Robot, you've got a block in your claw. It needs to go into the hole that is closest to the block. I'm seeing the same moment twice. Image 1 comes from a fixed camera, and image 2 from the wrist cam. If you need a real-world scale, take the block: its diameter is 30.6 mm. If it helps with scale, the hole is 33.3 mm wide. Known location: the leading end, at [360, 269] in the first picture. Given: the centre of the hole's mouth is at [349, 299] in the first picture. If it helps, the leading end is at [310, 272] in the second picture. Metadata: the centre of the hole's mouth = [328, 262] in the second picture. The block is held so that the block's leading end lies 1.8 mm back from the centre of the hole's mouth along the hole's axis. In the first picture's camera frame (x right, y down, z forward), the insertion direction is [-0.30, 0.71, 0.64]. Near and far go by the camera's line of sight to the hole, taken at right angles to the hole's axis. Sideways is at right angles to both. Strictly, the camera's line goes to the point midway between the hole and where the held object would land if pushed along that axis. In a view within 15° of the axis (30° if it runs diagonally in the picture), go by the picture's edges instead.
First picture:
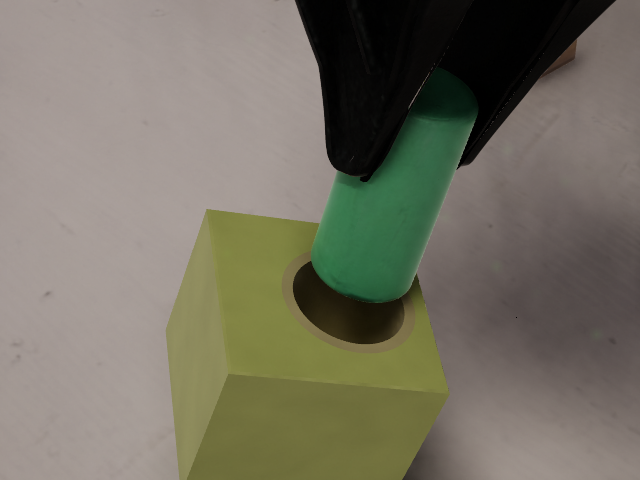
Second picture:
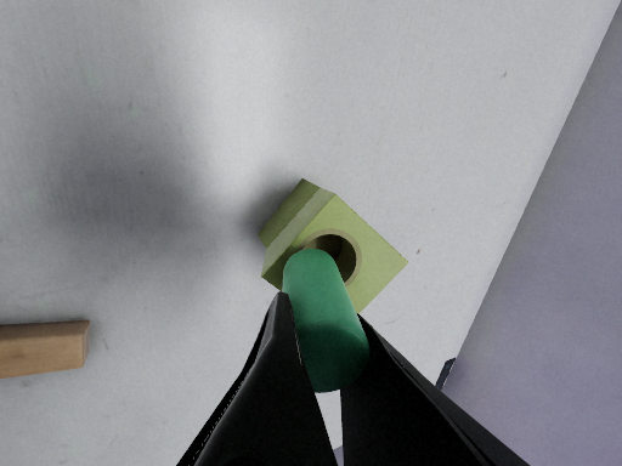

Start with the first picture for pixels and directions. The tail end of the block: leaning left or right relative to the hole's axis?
Left
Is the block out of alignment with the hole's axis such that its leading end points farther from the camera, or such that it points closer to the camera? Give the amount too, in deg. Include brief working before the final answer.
If it were straight, the block would be seen about 50° from end-on
It's seen about 53° from end-on
Its tail end leans 53 - 50 = 3° farther from the camera, so its leading end points closer to the camera
=> Closer, 3 deg
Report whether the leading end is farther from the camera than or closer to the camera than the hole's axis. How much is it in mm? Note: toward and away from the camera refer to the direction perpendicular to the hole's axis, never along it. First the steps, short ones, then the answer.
The first picture: leading end at [360, 269], hole at [349, 299]
The second picture: leading end at [310, 272], hole at [328, 262]
Let g be the gap along the axis, d the offset away from the first picture's camera, and s the offset to the right in the first picture
s ≈ -0.6 mm
In the first picture it looks 9.1 mm out along the axis: 0.75 g + 0.66 d = 9.1
In the second picture it looks -11.7 mm across the axis (right is positive): -1.0 d + 0.08 s = -11.7
Solving: g = 1.9 mm, d = 11.7 mm
=> Farther, 11.7 mm
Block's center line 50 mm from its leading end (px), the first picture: [411, 126]
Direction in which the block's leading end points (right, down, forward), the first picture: [-0.25, 0.77, 0.59]
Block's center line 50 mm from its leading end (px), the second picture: [321, 335]
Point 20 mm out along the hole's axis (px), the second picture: [335, 276]
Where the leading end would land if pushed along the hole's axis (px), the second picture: [309, 271]
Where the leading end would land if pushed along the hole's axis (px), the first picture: [358, 273]
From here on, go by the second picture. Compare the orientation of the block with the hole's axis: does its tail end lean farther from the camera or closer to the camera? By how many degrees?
Farther, 4 deg
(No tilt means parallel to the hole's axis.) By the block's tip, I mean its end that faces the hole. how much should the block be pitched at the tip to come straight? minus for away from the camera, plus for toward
-4°
